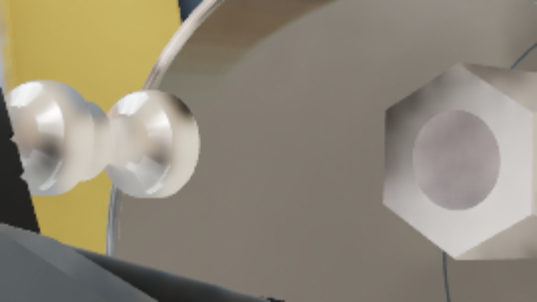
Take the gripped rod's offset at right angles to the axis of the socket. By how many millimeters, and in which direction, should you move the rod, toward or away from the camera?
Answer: 9.2 mm toward the camera
